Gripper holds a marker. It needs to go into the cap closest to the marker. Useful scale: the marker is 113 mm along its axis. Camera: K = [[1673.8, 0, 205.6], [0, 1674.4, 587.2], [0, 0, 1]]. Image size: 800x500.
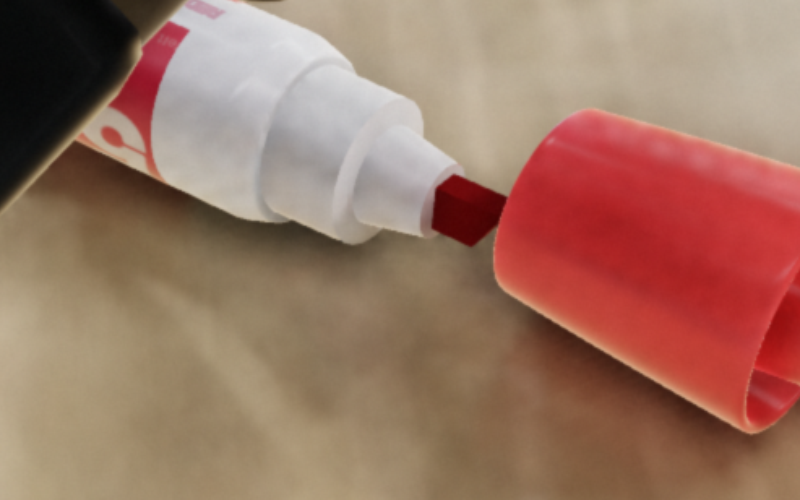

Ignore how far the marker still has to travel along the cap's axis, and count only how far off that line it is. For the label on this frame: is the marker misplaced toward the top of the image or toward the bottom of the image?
Bottom
